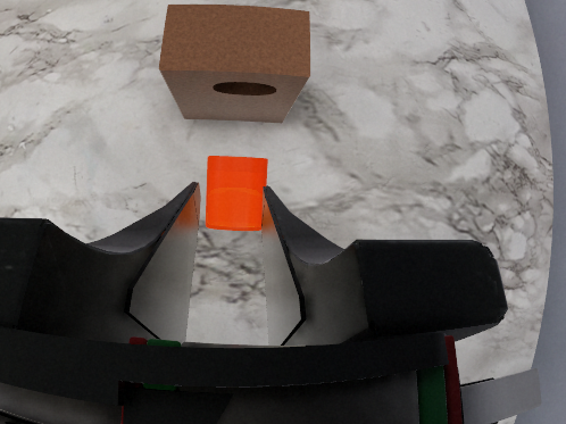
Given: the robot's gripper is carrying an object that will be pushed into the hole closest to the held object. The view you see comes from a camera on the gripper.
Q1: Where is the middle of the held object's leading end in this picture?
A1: (237, 157)
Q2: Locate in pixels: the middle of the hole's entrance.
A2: (244, 88)
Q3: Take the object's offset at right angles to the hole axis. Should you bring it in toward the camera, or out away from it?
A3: In toward the camera
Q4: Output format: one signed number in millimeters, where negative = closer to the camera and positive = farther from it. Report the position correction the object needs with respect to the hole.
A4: -4
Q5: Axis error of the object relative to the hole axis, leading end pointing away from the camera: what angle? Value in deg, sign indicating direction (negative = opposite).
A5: -6
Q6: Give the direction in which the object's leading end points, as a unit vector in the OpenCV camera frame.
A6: [0.05, -0.99, -0.11]
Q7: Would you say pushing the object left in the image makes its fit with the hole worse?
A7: Yes
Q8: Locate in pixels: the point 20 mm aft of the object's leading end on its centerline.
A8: (235, 203)
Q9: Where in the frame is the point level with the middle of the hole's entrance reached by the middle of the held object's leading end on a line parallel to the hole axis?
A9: (240, 92)
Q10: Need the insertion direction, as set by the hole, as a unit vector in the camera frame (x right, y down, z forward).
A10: [0.04, -1.00, 0.01]
